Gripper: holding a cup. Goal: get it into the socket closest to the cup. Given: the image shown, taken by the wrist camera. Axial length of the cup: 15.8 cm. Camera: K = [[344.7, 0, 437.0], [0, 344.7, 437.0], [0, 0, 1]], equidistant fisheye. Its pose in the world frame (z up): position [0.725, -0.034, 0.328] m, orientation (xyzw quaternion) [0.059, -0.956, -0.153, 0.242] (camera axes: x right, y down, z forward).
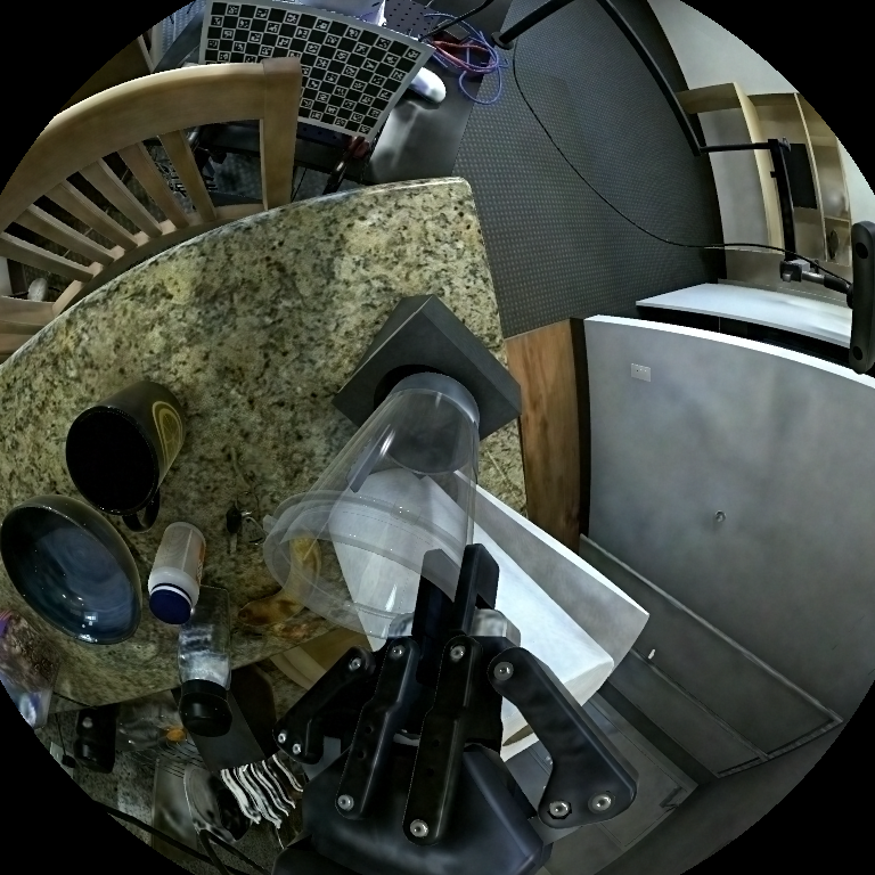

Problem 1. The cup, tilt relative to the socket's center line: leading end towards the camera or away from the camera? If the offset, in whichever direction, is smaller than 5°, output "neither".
neither

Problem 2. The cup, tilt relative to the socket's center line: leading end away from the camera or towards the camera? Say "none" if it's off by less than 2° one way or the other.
none

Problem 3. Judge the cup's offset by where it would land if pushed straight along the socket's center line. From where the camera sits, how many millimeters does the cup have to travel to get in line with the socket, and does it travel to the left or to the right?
11.2 mm, to the left

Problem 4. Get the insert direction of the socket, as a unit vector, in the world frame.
[-0.51, -0.38, -0.77]

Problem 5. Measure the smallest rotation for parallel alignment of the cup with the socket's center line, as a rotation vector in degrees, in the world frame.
[0, -1, 1]
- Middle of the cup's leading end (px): (432, 413)
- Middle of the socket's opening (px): (419, 408)
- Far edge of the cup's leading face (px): (419, 446)
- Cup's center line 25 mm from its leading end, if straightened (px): (426, 432)
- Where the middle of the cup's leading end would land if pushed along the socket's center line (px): (434, 409)
